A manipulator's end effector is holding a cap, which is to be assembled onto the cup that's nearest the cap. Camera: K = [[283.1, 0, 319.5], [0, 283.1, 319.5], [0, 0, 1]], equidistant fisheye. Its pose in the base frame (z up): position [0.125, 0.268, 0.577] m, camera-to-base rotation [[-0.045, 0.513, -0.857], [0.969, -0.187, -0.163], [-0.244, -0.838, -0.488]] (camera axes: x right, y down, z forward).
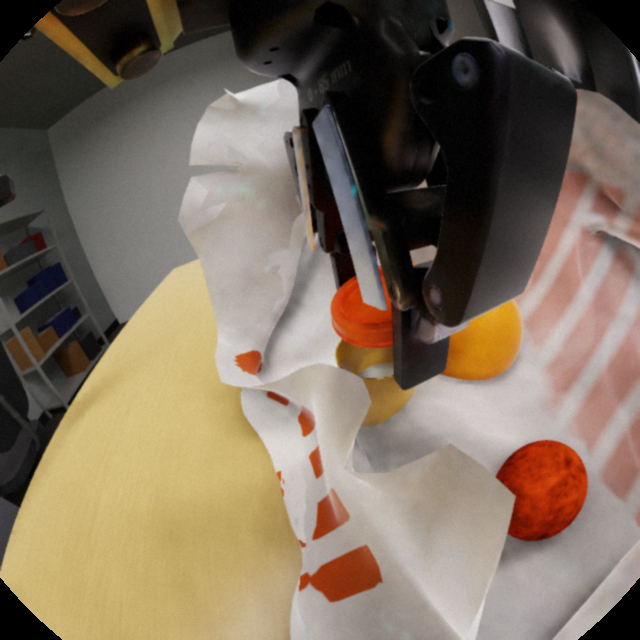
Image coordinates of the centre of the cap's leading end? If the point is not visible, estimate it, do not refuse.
[388, 305]
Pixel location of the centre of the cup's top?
[379, 346]
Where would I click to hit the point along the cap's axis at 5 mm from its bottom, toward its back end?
[385, 296]
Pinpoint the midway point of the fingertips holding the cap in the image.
[387, 345]
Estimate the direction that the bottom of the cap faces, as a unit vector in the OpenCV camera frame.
[0.35, 0.77, 0.53]
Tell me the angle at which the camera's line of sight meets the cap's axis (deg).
56
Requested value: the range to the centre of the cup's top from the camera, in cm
13.9 cm
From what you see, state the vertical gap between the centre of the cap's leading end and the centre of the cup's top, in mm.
22
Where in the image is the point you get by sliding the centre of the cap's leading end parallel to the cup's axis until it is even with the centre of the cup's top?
[393, 346]
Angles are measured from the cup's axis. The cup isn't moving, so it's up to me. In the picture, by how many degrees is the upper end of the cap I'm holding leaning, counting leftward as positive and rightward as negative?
6°
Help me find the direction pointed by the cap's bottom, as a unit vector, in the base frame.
[-0.07, 0.11, -0.99]
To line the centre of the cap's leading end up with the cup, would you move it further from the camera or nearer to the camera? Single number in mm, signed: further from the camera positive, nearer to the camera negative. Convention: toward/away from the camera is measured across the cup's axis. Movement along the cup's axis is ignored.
2
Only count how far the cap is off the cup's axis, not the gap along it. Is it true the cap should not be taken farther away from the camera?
No
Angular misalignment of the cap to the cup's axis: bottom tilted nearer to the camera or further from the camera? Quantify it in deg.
5° further
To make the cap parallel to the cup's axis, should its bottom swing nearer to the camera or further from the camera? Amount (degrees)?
5° nearer
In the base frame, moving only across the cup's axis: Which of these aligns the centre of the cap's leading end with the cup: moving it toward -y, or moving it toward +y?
-y
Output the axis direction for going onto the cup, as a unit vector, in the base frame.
[0.00, 0.00, -1.00]
